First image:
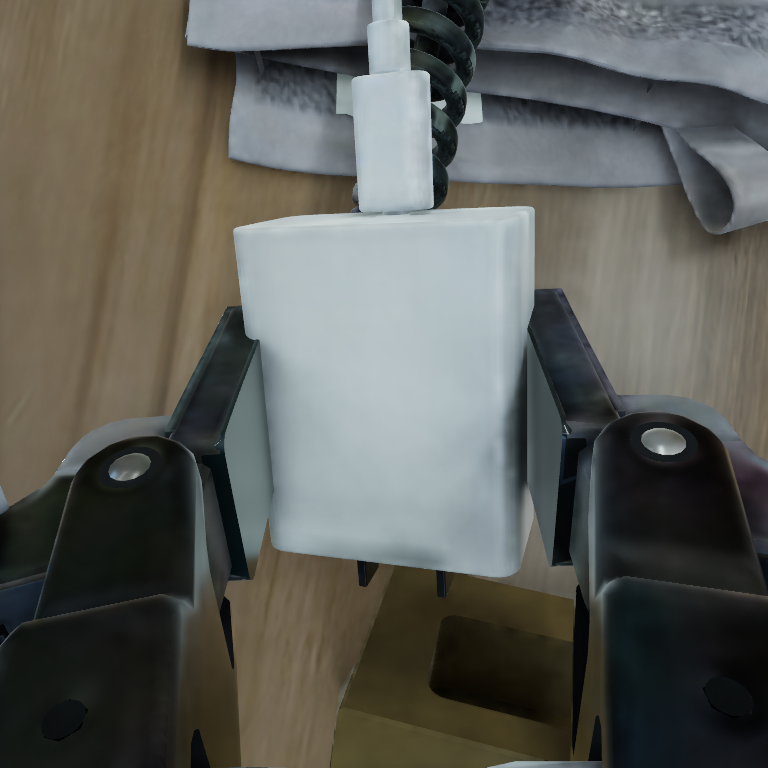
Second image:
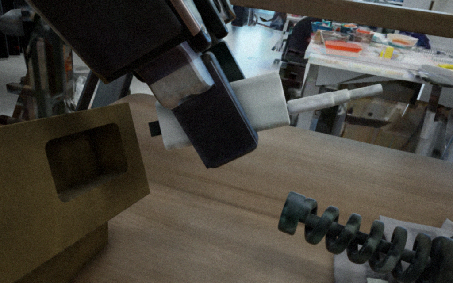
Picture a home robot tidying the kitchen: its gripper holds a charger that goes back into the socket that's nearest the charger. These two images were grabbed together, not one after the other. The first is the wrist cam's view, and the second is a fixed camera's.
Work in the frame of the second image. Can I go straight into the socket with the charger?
Not yet. Swing the charger's back end 4° toward the bottom of the picture and 10° nearer to the camera, pivoting on its leading end. Twist it 7° anticlockwise, as seen from its back end. Move the charger 0.77 cm toward the bottom of the picture and 2.49 cm nearer to the camera. Then push it straight in.
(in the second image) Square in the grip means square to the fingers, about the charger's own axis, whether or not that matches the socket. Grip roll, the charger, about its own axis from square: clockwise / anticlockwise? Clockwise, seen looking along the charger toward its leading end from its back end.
clockwise
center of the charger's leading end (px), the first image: (406, 581)
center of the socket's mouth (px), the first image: (553, 677)
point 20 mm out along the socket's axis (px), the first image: (579, 570)
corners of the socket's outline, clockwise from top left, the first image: (442, 611), (666, 663), (694, 761), (424, 693)
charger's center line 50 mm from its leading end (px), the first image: (387, 262)
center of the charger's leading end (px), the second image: (155, 129)
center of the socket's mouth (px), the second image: (92, 158)
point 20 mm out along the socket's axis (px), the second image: (136, 152)
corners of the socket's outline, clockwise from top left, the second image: (42, 141), (117, 121), (129, 170), (60, 205)
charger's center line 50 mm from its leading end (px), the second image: (270, 102)
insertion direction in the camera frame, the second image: [-0.92, 0.13, 0.36]
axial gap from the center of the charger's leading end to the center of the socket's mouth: 1.41 cm
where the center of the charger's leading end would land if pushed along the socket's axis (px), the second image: (129, 133)
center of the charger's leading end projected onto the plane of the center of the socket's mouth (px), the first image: (394, 656)
